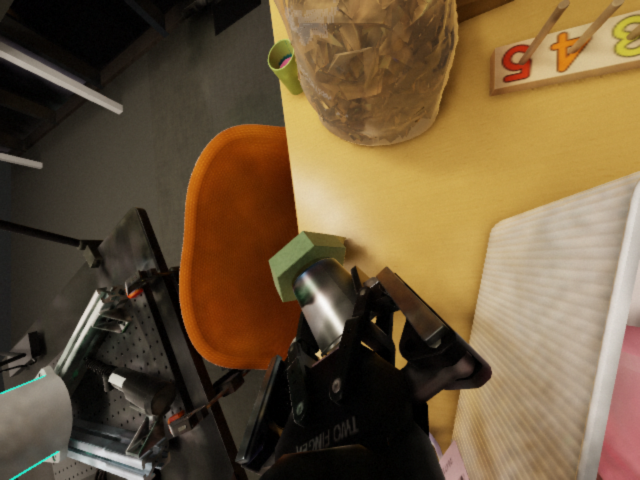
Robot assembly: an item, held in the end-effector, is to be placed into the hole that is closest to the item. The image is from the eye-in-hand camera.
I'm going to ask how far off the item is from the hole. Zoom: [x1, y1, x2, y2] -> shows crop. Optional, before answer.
[230, 220, 360, 350]
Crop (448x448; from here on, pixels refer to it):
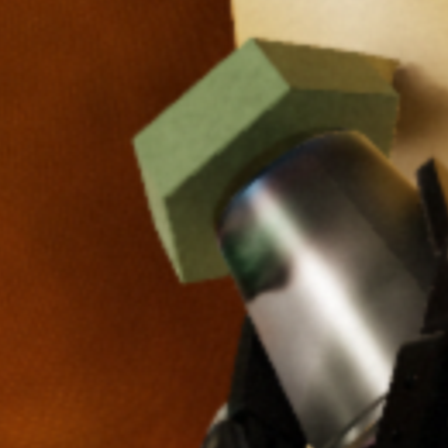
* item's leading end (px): (291, 188)
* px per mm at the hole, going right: 3.1
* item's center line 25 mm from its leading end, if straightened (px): (336, 254)
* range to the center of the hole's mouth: 21.8 cm
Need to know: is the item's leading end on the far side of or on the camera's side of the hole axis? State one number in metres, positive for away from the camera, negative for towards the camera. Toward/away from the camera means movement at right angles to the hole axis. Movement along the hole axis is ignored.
-0.019
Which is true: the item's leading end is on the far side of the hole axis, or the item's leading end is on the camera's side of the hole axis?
camera's side
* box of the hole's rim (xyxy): [212, 126, 362, 250]
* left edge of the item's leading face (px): (218, 242)
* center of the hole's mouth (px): (291, 191)
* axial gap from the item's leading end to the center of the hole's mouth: 0.011 m
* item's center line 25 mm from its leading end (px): (340, 257)
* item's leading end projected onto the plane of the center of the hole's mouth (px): (274, 164)
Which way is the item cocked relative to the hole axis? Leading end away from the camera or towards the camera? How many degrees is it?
10.1° towards
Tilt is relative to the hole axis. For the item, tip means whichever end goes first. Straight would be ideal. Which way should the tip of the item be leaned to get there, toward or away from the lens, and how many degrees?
Away from the lens, 10.1°
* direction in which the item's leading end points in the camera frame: [-0.55, -0.68, 0.48]
